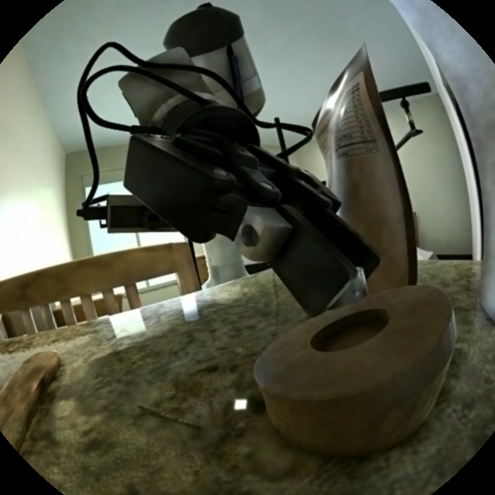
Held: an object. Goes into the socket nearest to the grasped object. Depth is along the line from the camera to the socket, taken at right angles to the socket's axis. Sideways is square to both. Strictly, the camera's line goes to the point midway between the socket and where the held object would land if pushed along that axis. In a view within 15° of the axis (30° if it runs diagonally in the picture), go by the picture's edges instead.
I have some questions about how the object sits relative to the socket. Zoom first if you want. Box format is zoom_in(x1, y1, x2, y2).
zoom_in(280, 240, 430, 390)
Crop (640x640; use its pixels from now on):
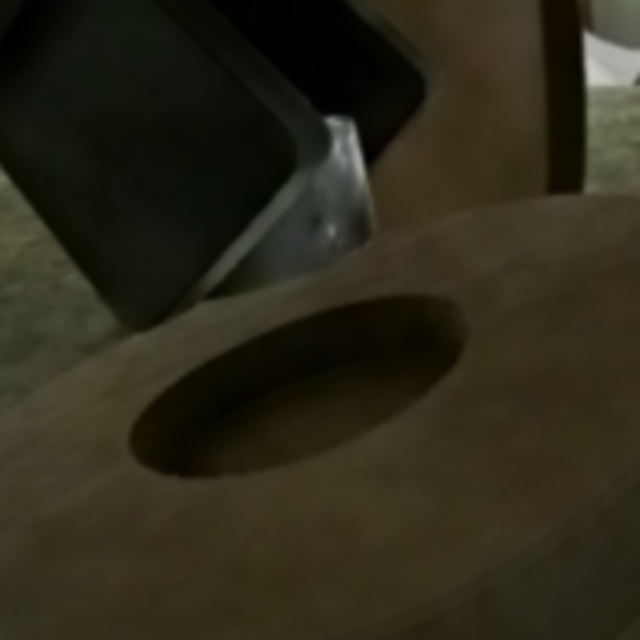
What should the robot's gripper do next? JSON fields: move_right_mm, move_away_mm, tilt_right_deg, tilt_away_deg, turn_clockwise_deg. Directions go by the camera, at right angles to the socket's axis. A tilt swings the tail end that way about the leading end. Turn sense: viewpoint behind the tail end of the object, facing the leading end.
{"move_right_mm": 2.1, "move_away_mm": -5.7, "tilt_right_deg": -9, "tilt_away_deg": -4, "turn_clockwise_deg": 0}
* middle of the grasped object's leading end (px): (234, 266)
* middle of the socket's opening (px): (297, 378)
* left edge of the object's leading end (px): (93, 297)
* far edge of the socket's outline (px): (278, 326)
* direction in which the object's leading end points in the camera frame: [0.21, 0.96, -0.17]
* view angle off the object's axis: 80 degrees
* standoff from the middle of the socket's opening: 1.09 cm
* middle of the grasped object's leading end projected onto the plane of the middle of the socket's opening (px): (269, 366)
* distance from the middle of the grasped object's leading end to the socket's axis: 0.61 cm
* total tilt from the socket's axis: 9 degrees
